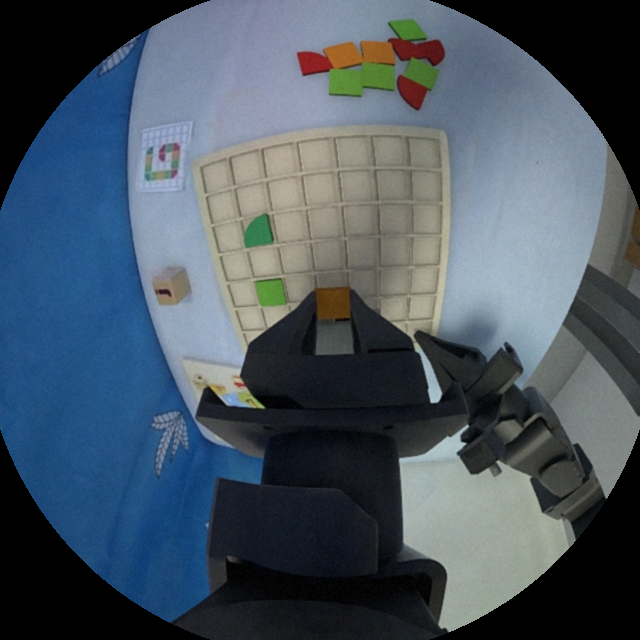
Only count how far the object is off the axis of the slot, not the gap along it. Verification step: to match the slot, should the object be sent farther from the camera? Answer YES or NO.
YES
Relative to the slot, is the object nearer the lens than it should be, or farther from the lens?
Nearer
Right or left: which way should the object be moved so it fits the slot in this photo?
right
